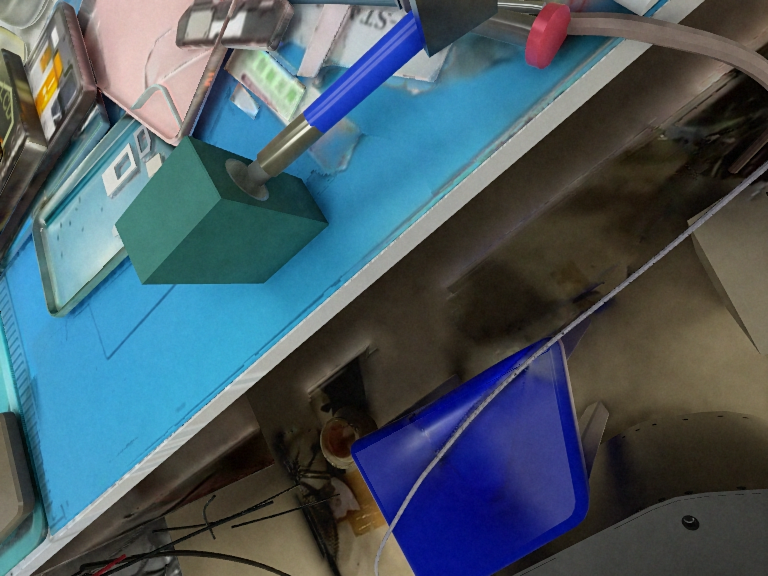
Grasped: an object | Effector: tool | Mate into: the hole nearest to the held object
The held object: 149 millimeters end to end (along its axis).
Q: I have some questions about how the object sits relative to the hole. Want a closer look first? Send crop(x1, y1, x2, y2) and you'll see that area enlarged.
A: crop(220, 100, 350, 230)
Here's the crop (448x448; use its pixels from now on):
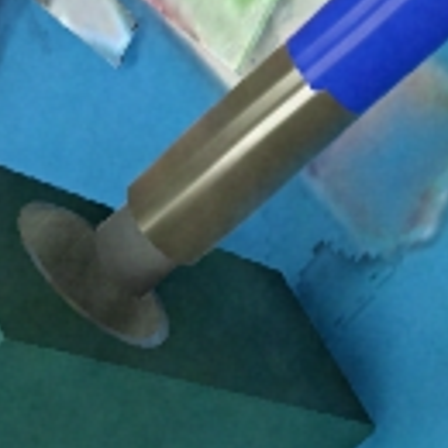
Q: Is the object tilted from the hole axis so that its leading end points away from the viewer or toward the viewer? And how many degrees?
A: Away, 5 deg
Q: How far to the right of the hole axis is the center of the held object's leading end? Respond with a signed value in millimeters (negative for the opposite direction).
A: 0.8
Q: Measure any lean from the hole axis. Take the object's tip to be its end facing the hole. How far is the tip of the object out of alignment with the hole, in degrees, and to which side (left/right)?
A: 4 degrees, left
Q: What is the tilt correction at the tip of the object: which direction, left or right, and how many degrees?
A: Right, 4°
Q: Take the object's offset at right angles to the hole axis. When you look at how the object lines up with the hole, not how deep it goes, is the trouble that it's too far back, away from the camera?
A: Yes
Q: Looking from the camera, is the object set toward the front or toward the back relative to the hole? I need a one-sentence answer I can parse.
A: It is set toward the back.
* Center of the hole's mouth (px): [96, 274]
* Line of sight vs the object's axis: 61 deg
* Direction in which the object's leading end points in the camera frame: [-0.78, 0.47, 0.40]
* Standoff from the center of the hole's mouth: 1.8 mm
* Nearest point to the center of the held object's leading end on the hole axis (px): [108, 261]
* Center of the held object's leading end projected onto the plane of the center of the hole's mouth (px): [109, 274]
